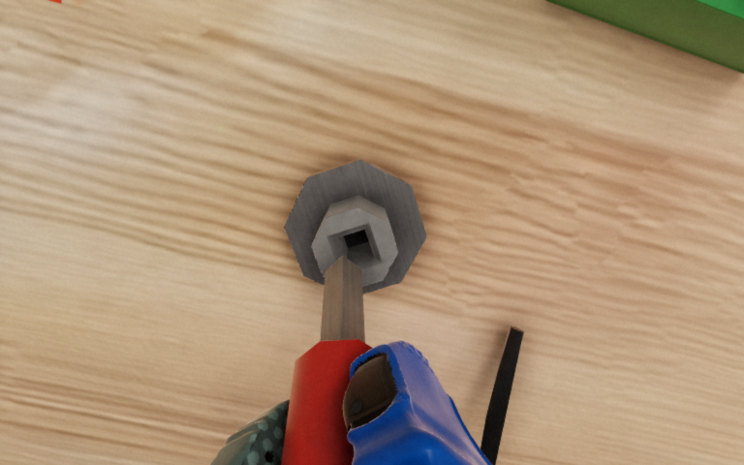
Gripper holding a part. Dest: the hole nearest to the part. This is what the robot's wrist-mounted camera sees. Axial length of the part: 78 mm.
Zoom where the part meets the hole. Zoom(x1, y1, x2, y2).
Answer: zoom(250, 190, 430, 370)
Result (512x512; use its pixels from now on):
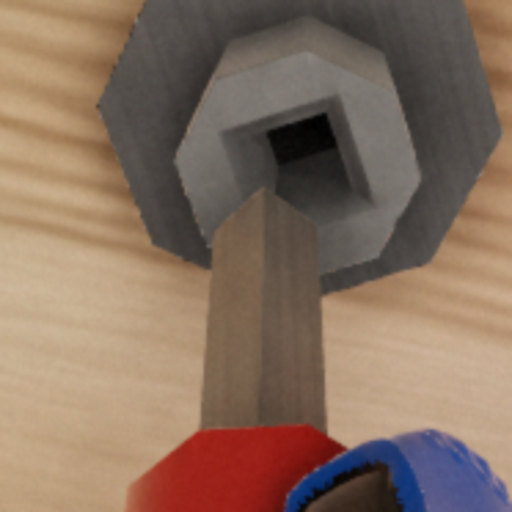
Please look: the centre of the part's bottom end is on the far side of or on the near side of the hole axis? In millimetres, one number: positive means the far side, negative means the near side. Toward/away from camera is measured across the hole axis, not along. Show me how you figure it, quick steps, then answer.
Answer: Leading end at (266, 218), hole at (298, 170)
Gap along the axis ≈ 5.0 mm
Pushed straight in, it lands at (268, 202)
Its miss has a component of 34.4 px to the far side
Scale that way ≈ 9.05 px/mm
Offset = 34.4 / 9.05 = 3.8 mm
=> 3.8
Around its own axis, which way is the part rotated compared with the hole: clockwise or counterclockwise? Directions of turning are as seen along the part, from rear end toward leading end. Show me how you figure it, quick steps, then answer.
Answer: Across its leading end, its midline runs from (239, 200) to (292, 236)
Matched to the hole, that would run from (254, 192) to (277, 244)
So it's rolled about 29° counterclockwise
=> counterclockwise
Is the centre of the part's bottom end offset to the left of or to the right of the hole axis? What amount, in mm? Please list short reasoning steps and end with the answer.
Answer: Leading end at (266, 218), hole at (298, 170)
Gap along the axis ≈ 5.0 mm
Pushed straight in, it lands at (268, 202)
Its miss has a component of 26.2 px left
Scale that way ≈ 9.55 px/mm
Offset = 26.2 / 9.55 = 2.7 mm
=> left, 2.7 mm
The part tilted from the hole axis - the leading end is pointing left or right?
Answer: left
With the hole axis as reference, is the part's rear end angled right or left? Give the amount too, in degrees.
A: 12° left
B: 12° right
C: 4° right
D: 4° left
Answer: C
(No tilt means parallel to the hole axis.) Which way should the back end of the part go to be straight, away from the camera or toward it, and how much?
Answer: Toward the camera, 18 degrees.
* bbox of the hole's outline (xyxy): [224, 100, 370, 238]
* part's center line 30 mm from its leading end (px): (262, 459)
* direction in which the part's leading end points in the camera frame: [-0.05, -0.56, 0.83]
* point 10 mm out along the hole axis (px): (296, 202)
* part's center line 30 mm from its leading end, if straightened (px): (246, 357)
